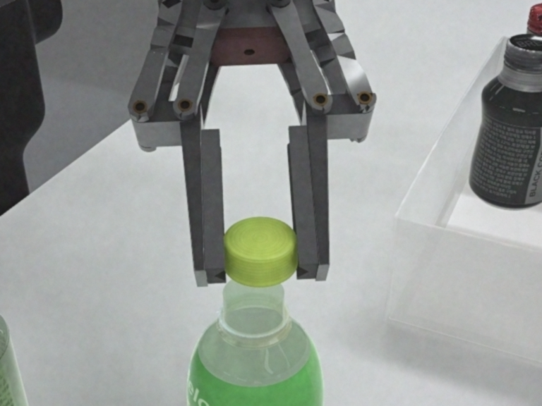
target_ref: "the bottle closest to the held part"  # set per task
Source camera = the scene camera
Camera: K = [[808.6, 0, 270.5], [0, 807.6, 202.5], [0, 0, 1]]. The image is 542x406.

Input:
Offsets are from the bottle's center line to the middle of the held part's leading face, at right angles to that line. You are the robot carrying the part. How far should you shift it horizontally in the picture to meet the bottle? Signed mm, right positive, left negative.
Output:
-3.0 mm
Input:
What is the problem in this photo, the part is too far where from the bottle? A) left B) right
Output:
B
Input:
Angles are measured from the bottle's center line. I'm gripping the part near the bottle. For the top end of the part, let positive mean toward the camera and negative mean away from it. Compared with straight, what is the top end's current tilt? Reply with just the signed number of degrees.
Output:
3
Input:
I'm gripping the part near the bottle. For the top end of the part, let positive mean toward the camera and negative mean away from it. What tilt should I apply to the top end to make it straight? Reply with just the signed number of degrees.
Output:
-3
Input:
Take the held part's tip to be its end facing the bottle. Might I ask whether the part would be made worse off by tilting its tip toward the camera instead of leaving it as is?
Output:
No
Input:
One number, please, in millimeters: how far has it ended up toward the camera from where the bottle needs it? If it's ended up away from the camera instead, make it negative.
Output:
-1.8 mm
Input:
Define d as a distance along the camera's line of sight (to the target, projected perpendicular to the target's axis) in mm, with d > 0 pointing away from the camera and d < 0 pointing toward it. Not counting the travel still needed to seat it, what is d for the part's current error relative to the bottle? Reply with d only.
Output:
1.8
